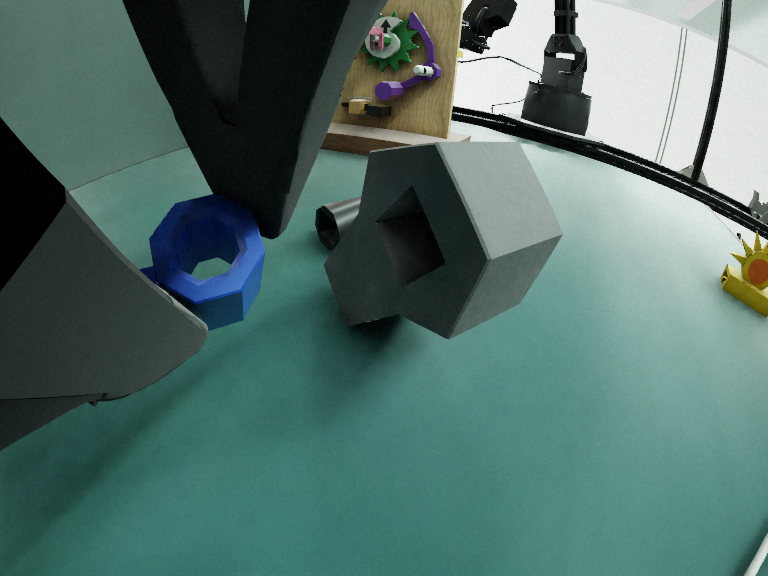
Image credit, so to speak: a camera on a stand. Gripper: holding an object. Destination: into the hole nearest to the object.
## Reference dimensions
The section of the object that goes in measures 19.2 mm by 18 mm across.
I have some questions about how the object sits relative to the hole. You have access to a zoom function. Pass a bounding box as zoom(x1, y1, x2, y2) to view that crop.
zoom(140, 0, 550, 410)
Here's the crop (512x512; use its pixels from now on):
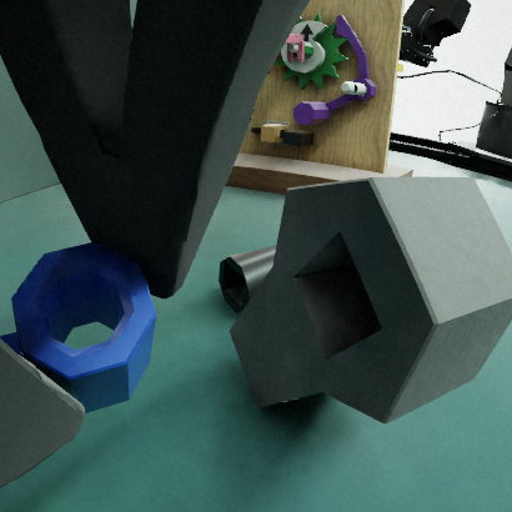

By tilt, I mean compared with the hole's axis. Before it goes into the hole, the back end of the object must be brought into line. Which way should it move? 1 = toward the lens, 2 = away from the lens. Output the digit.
1

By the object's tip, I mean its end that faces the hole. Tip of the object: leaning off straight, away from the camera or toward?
Toward

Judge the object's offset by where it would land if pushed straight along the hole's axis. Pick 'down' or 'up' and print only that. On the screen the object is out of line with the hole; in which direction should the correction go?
down

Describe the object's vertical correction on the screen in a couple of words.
Move it down

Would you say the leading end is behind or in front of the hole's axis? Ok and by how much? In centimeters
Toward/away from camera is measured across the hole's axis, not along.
in front, 0.26 cm

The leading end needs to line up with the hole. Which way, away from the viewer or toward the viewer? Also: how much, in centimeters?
away, 0.26 cm

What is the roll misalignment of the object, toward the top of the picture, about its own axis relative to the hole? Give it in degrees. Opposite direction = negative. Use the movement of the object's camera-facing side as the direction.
5

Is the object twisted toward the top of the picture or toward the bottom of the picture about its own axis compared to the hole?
up

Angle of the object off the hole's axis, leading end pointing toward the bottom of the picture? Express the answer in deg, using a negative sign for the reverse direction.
1

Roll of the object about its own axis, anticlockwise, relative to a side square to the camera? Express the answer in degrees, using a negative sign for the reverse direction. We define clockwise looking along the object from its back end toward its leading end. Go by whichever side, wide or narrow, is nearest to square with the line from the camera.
23

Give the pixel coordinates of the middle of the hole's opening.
[332, 299]

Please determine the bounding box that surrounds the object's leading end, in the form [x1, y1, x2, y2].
[135, 254, 159, 370]

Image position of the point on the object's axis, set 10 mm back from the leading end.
[81, 335]

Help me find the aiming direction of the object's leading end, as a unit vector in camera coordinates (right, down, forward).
[0.85, -0.27, 0.45]

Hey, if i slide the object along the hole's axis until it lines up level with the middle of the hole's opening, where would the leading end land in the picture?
[334, 273]
